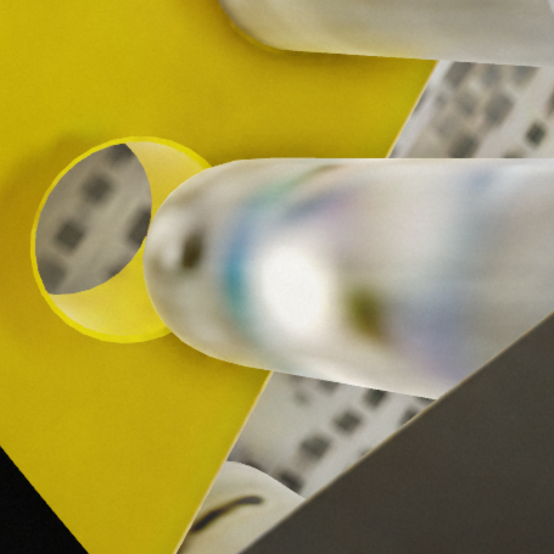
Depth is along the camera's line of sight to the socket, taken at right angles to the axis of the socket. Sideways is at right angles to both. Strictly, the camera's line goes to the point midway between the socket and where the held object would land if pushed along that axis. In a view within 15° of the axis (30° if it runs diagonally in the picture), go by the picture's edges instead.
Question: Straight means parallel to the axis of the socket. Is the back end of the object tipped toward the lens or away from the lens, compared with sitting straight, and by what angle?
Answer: Away from the lens, 7.3°

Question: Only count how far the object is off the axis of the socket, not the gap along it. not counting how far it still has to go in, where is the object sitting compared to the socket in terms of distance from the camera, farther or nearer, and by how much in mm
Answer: farther, 3 mm

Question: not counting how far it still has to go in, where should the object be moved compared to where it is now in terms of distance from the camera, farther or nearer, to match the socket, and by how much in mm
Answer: nearer, 3 mm

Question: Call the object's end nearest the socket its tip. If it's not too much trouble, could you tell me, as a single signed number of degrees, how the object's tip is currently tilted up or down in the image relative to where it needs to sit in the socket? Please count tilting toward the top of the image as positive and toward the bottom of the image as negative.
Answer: -10.1°

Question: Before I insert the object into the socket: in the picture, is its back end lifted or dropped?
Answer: Lifted
